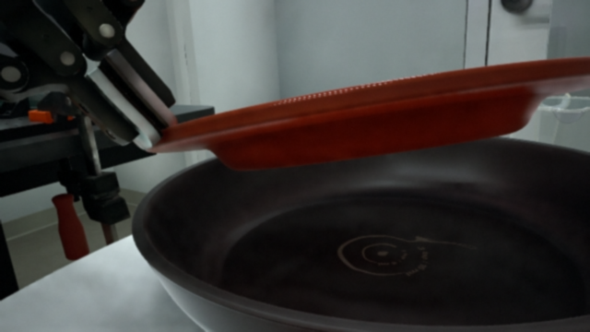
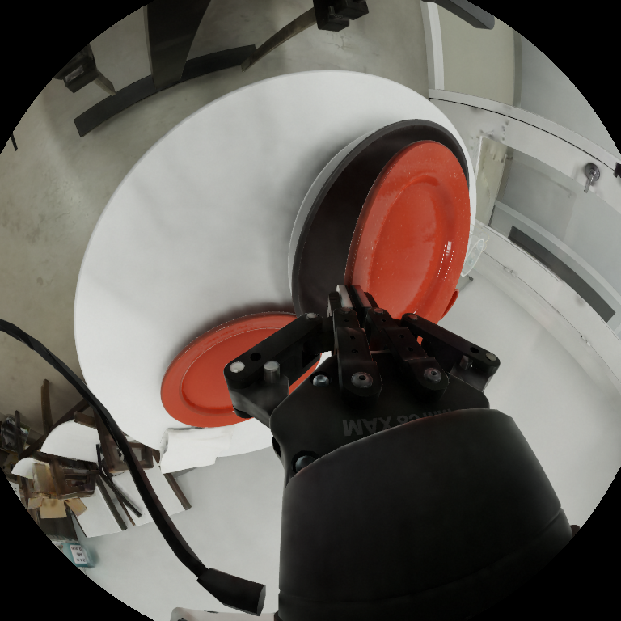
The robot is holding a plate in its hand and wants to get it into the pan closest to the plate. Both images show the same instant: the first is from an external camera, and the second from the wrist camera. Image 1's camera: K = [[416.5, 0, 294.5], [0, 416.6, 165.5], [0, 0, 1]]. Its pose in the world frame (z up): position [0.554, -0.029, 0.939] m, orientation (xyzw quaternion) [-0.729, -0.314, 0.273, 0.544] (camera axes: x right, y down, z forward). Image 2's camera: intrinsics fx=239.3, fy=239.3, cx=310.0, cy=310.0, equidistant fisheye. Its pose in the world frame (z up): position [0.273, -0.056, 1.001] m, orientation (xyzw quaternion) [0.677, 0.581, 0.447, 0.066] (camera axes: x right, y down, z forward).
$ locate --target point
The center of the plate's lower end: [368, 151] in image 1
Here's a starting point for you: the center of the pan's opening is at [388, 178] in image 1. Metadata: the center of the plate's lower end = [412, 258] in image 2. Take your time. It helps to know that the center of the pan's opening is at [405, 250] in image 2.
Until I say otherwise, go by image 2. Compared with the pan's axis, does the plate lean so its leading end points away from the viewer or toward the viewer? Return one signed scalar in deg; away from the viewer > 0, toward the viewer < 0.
2

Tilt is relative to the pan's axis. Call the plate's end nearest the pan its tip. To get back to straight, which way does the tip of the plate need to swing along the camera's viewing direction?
Toward the camera

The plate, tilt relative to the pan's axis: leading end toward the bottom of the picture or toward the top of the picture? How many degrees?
down, 13 degrees

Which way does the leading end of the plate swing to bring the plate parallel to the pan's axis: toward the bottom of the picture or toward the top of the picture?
up

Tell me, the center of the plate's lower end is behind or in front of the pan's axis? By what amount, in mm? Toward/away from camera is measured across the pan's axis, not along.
in front, 14.7 mm

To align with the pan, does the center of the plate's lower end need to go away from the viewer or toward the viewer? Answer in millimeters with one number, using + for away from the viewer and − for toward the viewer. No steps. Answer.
14.7
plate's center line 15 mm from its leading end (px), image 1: [365, 127]
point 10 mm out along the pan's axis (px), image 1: [388, 163]
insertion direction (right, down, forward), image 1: [0.06, 0.96, 0.26]
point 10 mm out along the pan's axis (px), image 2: [412, 254]
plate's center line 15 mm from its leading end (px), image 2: [423, 262]
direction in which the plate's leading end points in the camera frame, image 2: [-0.59, -0.41, 0.70]
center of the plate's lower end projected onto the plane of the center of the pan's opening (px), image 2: [399, 249]
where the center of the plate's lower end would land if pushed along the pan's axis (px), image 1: [368, 182]

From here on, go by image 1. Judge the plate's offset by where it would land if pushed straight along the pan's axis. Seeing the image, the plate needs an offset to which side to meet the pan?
The right

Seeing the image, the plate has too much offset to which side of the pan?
The left
